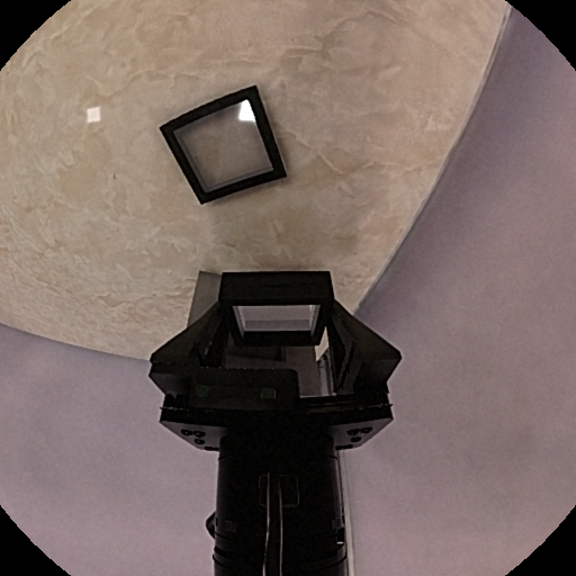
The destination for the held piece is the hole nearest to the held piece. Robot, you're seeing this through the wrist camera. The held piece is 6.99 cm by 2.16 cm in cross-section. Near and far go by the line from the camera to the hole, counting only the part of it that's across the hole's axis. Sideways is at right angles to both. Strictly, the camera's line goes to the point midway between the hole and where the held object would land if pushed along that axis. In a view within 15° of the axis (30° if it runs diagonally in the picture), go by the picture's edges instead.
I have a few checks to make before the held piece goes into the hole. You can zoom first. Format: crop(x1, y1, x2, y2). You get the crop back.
crop(170, 220, 390, 440)
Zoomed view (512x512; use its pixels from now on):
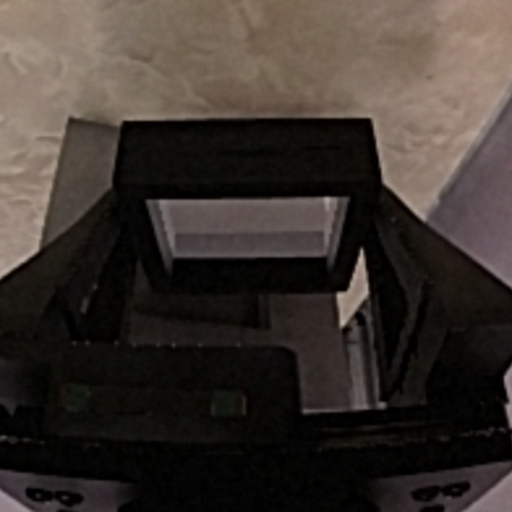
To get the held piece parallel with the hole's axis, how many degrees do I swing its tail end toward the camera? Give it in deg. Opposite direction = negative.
-12
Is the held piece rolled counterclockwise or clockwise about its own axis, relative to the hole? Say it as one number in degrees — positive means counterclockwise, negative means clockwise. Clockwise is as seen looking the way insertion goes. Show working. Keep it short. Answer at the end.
Across its leading end, its midline runs from x=154, y=269 to x=345, y=266
Matched to the hole, that would run from x=154, y=269 to x=345, y=265
So it's rolled about 1° clockwise
So: -1
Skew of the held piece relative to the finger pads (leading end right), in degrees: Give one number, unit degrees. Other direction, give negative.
-1
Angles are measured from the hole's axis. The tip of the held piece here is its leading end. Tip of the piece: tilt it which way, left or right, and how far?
16° to the left
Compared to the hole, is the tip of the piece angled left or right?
Right.
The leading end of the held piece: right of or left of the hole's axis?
right
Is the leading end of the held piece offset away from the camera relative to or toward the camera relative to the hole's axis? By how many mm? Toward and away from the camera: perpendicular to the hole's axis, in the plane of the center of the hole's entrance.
away, 11.5 mm
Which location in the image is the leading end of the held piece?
x=249, y=268
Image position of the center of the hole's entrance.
x=182, y=292
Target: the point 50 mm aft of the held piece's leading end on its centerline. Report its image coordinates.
x=247, y=191
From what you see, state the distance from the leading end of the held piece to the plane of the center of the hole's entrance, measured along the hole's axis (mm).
20.9 mm
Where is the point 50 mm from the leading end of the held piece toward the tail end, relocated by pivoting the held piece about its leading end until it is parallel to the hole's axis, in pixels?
x=304, y=188
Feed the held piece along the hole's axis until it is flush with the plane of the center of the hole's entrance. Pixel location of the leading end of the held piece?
x=232, y=293
